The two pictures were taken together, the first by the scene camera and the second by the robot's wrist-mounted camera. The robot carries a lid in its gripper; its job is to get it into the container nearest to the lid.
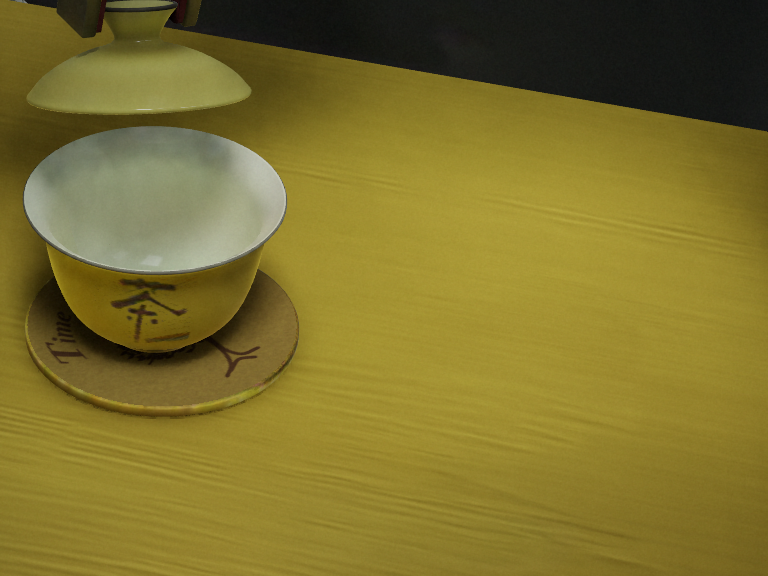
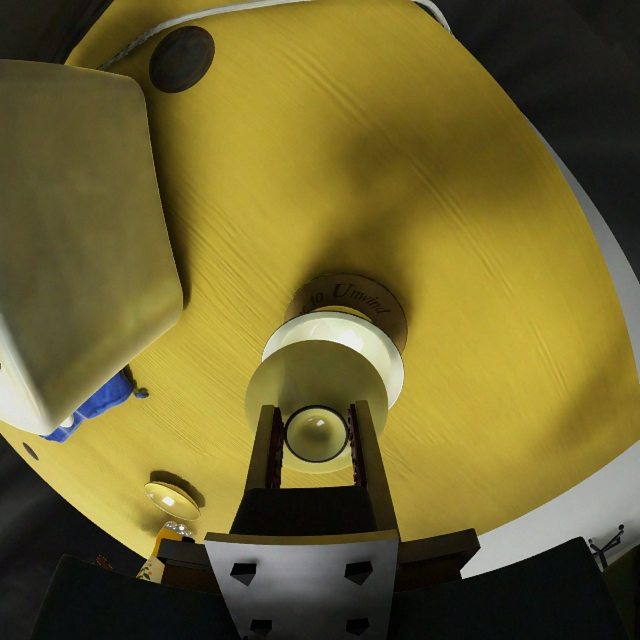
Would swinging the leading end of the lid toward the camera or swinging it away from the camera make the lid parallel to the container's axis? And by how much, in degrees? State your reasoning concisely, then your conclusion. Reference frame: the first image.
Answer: If it were straight, the lid would be seen about 59° from end-on
It's seen about 82° from end-on
Its tail end leans 82 - 59 = 23° away from the camera, so its leading end points toward the camera
Final answer: away, 23°
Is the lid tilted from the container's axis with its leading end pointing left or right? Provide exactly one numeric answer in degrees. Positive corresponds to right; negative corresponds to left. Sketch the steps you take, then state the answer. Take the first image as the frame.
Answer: Leading end at [139, 97]
30 mm back along its center line: [135, 7]
If it were straight, that would be at [139, 18]
The difference has a component of 4.3 px left
At about 3.06 px/mm, that's 4.3 / 3.06 = 1.4 mm
Its tail end leans asin(1.4 / 30) = 3° that way, so its leading end points right
Final answer: 3
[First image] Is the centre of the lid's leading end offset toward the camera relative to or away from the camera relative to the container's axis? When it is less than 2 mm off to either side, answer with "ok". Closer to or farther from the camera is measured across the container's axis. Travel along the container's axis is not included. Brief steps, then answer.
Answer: The first image: leading end at [139, 97], container at [155, 196]
The second image: leading end at [316, 410], container at [331, 377]
Let g be the gap along the axis, d the offset away from the first image's camera, and s the offset to the right in the first image
s ≈ -5.6 mm
In the first image it looks 33.0 mm out along the axis: 0.83 g + 0.56 d = 33.0
In the second image it looks 18.4 mm out along the axis: 0.59 g - 0.76 d + 0.28 s = 18.4
Solving: g = 37.7 mm, d = 3.0 mm
Final answer: away
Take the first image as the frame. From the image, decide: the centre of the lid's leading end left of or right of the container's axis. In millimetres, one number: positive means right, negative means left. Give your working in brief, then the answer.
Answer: Leading end at [139, 97], container at [155, 196]
Gap along the axis ≈ 37.7 mm
Pushed straight in, it lands at [139, 191]
Its miss has a component of 16.3 px left
Scale that way ≈ 2.93 px/mm
Offset = 16.3 / 2.93 = 5.6 mm
Final answer: -5.6
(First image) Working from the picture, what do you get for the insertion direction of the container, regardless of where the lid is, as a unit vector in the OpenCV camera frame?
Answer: [-0.07, 0.81, 0.59]
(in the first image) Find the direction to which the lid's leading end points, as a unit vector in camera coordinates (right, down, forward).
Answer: [0.02, 0.97, 0.23]
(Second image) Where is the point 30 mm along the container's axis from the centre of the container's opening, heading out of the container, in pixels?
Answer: [325, 409]
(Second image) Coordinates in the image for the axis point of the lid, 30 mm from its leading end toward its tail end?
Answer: [316, 434]
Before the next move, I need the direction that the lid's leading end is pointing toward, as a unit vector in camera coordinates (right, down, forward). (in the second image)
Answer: [-0.01, -0.07, 1.00]
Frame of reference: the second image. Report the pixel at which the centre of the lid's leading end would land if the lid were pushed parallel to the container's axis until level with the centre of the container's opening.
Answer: [325, 370]
